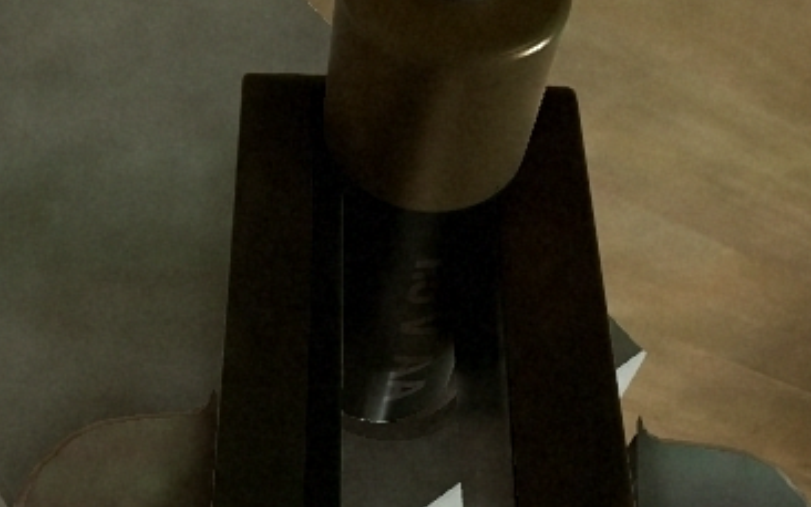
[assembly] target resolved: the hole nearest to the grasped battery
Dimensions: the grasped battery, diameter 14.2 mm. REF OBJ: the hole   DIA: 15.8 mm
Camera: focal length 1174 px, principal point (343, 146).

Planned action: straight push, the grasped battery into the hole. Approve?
Not yet. Move the grasped battery 0.8 mm right and 1.8 mm away from the camera. Then slide it straight in.
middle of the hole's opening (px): (387, 344)
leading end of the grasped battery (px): (375, 355)
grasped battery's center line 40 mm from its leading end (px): (436, 71)
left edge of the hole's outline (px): (304, 325)
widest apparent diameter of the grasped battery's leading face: 154 px
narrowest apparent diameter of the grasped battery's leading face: 136 px
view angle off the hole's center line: 29°
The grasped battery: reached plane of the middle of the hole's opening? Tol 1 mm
yes
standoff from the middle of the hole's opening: 0.7 mm
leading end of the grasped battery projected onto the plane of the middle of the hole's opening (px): (374, 359)
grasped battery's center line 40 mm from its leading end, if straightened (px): (436, 65)
